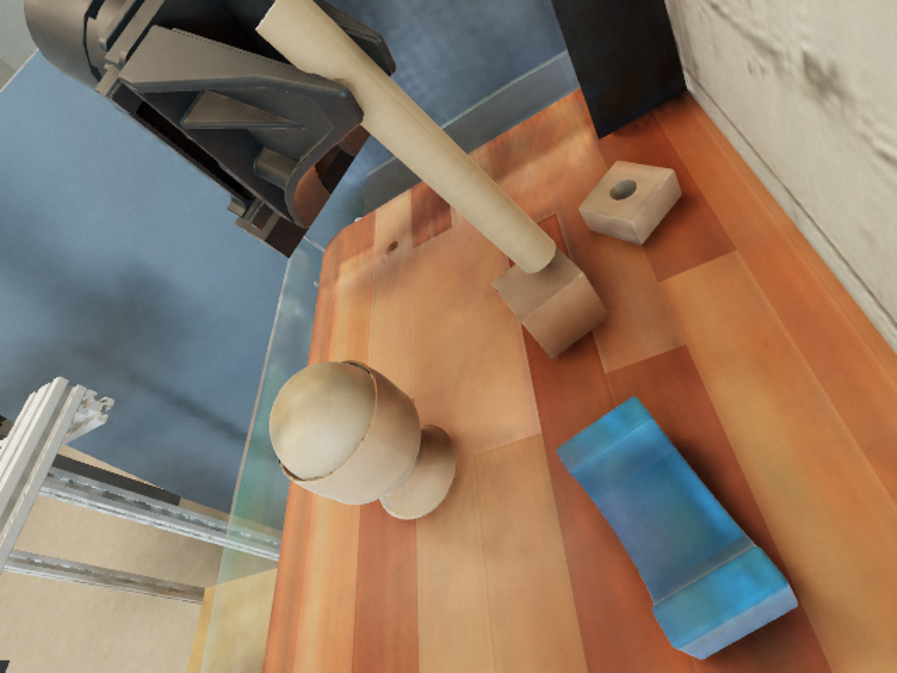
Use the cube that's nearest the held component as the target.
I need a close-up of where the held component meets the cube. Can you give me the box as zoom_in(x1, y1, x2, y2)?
zoom_in(410, 140, 650, 380)
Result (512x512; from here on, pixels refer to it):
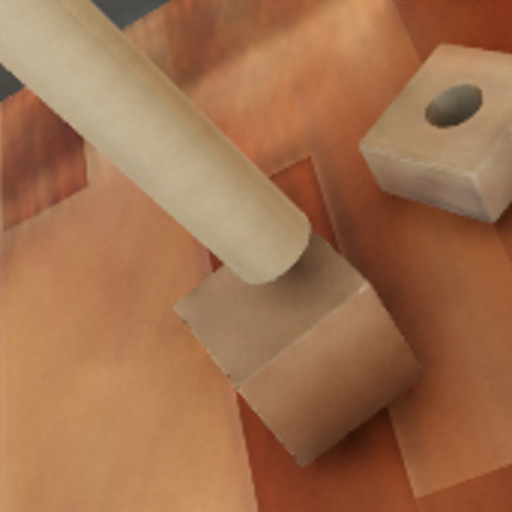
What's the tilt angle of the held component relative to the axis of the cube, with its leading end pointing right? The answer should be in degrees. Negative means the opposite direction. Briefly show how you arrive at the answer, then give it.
Leading end at (274, 248)
50 mm back along its center line: (83, 60)
If it were straight, that would be at (132, 38)
The difference has a component of 53.5 px left
At about 6.88 px/mm, that's 53.5 / 6.88 = 7.8 mm
Its tail end leans asin(7.8 / 50) = 9° that way, so its leading end points right
Final answer: 9
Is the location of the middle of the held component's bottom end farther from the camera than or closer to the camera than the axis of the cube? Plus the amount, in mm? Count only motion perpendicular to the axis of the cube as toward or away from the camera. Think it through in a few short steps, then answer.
Leading end at (274, 248), cube at (264, 294)
Gap along the axis ≈ 7.9 mm
Pushed straight on, it lands at (292, 275)
Its miss has a component of 0.3 px farther from the camera
Scale that way ≈ 3.79 px/mm
Offset = 0.3 / 3.79 = 0.1 mm
Final answer: Farther, 0.1 mm
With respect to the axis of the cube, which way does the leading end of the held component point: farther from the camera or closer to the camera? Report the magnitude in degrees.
Closer, 6°
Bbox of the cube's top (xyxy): [170, 207, 371, 389]
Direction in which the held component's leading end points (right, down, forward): [0.68, 0.48, 0.55]
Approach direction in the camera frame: [0.54, 0.51, 0.67]
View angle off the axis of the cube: 46°
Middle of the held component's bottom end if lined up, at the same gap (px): (246, 268)
